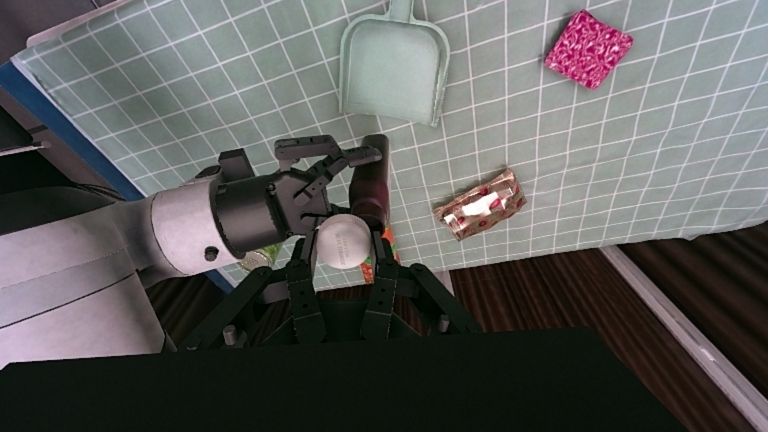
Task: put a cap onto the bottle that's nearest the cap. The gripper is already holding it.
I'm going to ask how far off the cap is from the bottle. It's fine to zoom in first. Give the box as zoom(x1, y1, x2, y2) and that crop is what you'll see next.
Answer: zoom(270, 160, 410, 300)
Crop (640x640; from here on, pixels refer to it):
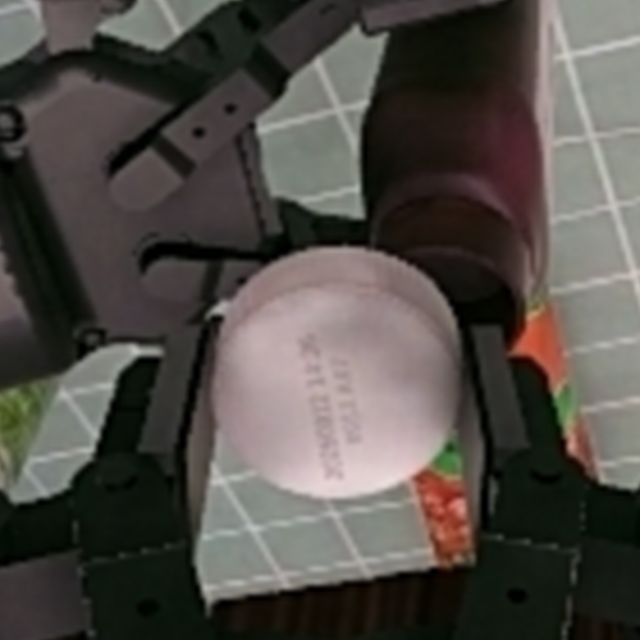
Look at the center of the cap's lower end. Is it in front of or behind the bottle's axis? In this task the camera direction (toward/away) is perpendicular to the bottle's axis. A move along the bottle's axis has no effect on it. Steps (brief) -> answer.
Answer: Leading end at (340, 351), bottle at (442, 313)
Gap along the axis ≈ 33.6 mm
Pushed straight on, it lands at (365, 234)
Its miss has a component of 65.1 px toward the viewer
Scale that way ≈ 3.84 px/mm
Offset = 65.1 / 3.84 = 17.0 mm
Final answer: In front
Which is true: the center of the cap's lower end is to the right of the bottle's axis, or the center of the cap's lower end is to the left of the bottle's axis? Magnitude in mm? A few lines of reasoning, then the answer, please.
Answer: Leading end at (340, 351), bottle at (442, 313)
Gap along the axis ≈ 33.6 mm
Pushed straight on, it lands at (365, 234)
Its miss has a component of 88.7 px to the left
Scale that way ≈ 5.0 px/mm
Offset = 88.7 / 5.0 = 17.7 mm
Final answer: Left, 17.7 mm
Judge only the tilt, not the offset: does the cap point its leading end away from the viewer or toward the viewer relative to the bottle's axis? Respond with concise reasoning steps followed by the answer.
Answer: If it were straight, the cap would be seen about 44° from end-on
It's seen about 32° from end-on
Its rear end leans 44 - 32 = 12° toward the viewer, so its leading end points away from the viewer
Final answer: Away
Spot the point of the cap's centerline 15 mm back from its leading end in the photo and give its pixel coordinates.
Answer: (339, 400)
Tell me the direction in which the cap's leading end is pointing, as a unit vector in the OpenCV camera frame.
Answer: [-0.12, -0.46, 0.88]
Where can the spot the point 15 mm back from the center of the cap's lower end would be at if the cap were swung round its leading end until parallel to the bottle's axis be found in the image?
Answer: (327, 413)
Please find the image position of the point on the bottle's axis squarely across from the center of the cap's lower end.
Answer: (428, 432)
